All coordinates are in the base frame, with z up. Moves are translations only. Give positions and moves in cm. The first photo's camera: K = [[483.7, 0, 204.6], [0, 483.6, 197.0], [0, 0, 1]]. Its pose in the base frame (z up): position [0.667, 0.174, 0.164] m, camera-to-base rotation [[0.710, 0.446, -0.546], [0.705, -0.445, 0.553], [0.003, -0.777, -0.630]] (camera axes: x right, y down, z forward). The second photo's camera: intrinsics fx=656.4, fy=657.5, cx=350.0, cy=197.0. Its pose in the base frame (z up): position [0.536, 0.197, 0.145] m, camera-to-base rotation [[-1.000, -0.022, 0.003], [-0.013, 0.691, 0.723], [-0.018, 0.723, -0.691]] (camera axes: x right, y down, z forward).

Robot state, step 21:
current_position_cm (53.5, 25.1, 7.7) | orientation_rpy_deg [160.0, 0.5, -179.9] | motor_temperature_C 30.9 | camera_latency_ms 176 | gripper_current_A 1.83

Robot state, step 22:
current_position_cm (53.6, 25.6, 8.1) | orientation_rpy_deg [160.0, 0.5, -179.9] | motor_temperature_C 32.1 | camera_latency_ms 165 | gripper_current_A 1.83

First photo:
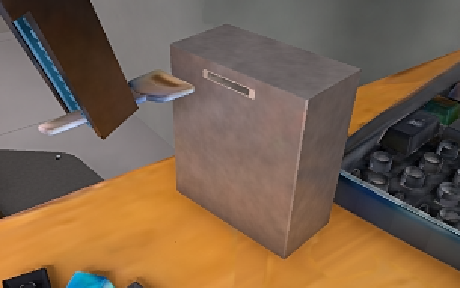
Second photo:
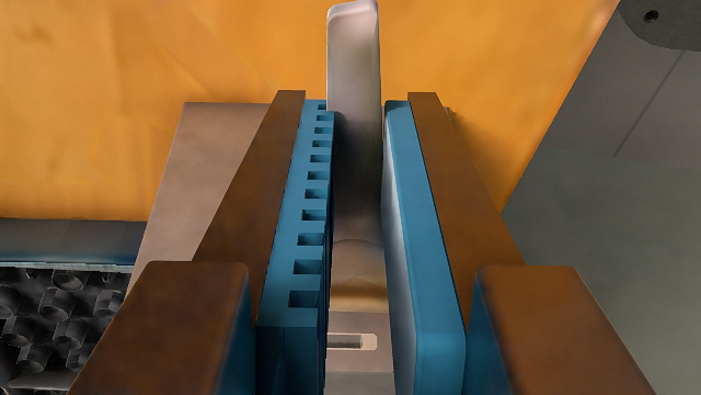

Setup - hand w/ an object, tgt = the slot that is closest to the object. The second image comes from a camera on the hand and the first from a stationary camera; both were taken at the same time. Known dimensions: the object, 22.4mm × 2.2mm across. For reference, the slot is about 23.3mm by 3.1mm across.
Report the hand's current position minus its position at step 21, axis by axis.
(0.1, 0.5, 0.4)
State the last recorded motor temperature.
32.1 C
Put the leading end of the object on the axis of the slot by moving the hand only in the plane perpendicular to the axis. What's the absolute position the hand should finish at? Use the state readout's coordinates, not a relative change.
(54.6, 25.6, 7.6)
